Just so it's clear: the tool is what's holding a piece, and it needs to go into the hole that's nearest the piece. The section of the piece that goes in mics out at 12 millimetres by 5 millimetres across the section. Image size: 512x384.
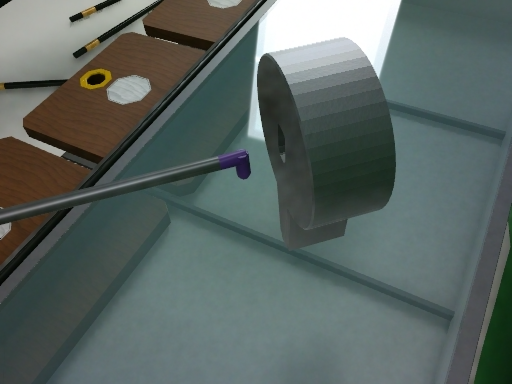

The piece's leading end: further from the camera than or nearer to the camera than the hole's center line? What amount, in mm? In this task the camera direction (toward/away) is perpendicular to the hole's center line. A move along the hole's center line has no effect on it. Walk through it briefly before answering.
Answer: Leading end at (249, 163), hole at (281, 144)
Gap along the axis ≈ 12.2 mm
Pushed straight in, it lands at (281, 154)
Its miss has a component of 2.3 px further from the camera
Scale that way ≈ 0.58 px/mm
Offset = 2.3 / 0.58 = 4.0 mm
Answer: 4.0 mm further
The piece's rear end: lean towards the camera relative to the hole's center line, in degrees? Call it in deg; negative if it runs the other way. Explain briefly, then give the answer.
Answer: Leading end at (249, 163)
50 mm back along its center line: (109, 198)
If it were straight, that would be at (109, 198)
The difference has a component of 0.3 px further from the camera
At about 0.5 px/mm, that's 0.3 / 0.5 = 0.6 mm
Its rear end leans asin(0.6 / 50) = 1° that way, so its leading end points nearer to the camera
Answer: -1
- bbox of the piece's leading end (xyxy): [246, 148, 252, 176]
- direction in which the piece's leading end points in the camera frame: [0.96, -0.25, 0.12]
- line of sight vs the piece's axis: 83°
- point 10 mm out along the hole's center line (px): (254, 151)
